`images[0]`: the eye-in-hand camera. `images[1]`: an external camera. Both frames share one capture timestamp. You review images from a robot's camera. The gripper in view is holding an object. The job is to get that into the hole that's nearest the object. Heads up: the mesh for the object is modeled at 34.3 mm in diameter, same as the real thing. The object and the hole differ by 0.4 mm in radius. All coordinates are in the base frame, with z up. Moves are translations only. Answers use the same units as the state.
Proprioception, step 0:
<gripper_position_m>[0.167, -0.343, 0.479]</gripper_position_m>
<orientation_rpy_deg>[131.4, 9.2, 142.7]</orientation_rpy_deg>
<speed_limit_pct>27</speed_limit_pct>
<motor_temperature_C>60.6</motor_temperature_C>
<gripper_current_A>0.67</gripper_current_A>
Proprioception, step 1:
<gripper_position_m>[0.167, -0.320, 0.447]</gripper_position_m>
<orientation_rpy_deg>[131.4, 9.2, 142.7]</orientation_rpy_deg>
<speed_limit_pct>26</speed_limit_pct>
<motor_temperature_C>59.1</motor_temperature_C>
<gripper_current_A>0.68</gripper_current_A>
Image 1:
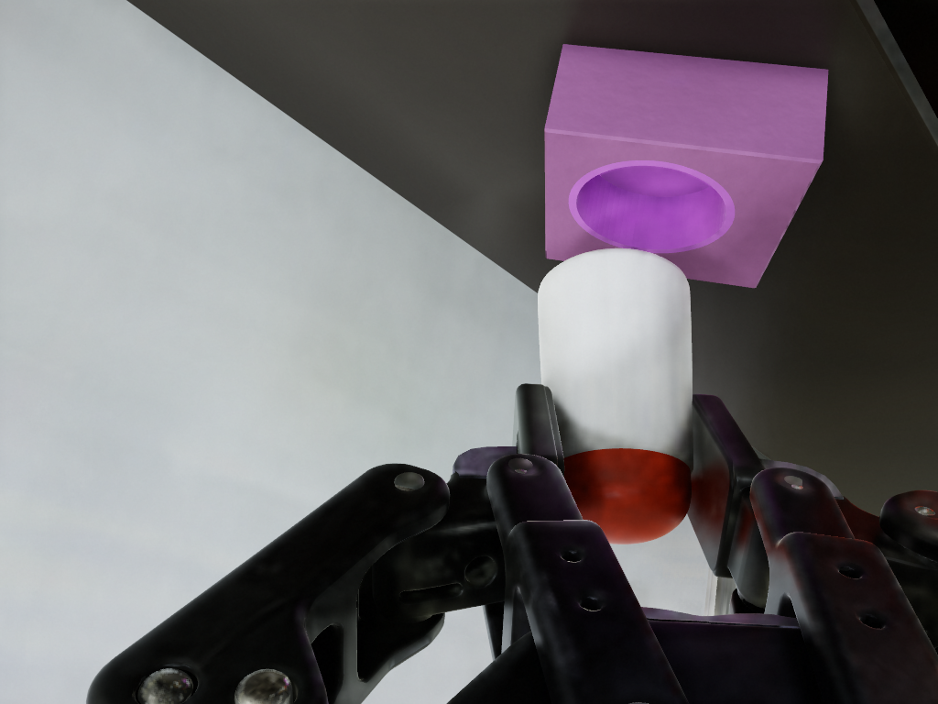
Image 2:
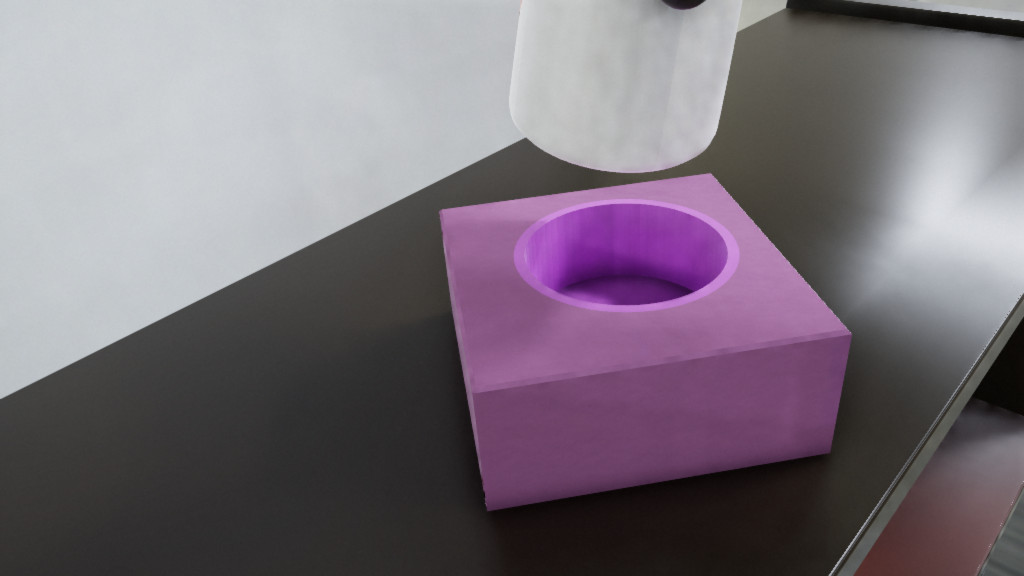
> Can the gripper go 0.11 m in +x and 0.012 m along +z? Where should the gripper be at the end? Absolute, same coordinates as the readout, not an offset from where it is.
[0.277, -0.320, 0.459]

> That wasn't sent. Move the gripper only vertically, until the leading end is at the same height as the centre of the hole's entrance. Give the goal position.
[0.167, -0.320, 0.425]

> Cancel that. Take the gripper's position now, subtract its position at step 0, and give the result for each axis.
[0.000, 0.023, -0.032]

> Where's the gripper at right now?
[0.167, -0.320, 0.447]

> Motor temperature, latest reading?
59.1 C
